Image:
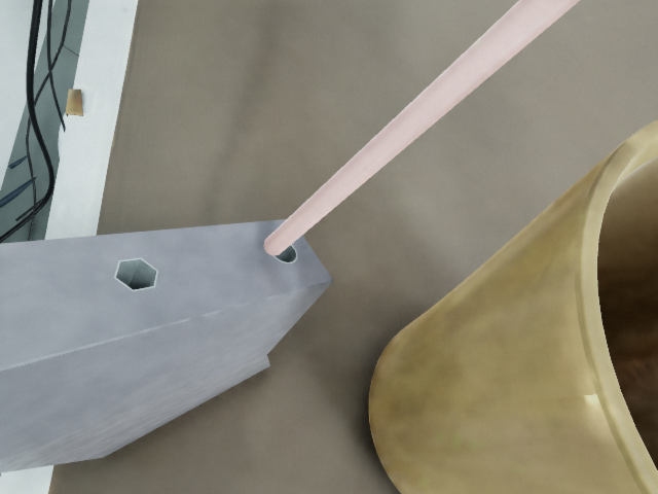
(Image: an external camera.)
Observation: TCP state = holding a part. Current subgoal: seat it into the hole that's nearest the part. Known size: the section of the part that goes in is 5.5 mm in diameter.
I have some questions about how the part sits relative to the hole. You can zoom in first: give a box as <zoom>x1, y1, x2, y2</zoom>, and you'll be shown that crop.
<zoom>180, 170, 350, 340</zoom>
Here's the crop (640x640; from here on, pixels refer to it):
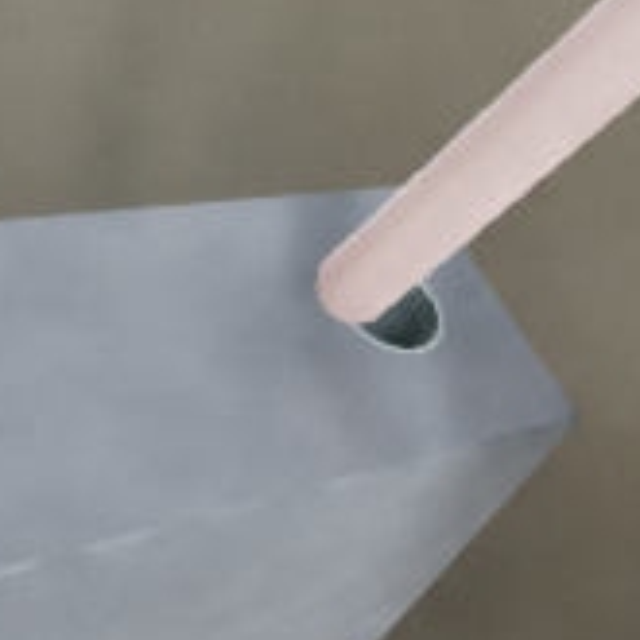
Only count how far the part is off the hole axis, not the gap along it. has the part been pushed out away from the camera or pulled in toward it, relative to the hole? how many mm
pulled in toward the camera, 8 mm
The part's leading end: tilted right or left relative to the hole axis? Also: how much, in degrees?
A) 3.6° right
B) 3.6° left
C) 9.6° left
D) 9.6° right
C
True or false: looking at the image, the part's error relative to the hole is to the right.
False
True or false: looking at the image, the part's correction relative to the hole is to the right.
True
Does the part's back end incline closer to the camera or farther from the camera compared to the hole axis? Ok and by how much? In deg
Closer, 4.1°
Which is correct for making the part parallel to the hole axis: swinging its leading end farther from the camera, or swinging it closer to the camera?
Closer
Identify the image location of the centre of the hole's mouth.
(389, 304)
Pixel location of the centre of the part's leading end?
(339, 299)
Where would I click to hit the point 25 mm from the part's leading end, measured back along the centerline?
(572, 91)
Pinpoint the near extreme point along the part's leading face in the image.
(323, 320)
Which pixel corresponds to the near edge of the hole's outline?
(368, 334)
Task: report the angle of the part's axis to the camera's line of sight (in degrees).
47.1°
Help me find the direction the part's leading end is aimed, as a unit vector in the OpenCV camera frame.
[-0.63, 0.49, 0.60]
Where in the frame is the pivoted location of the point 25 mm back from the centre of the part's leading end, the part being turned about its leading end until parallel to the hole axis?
(527, 33)
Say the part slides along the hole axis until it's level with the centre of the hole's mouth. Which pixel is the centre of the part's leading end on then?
(315, 334)
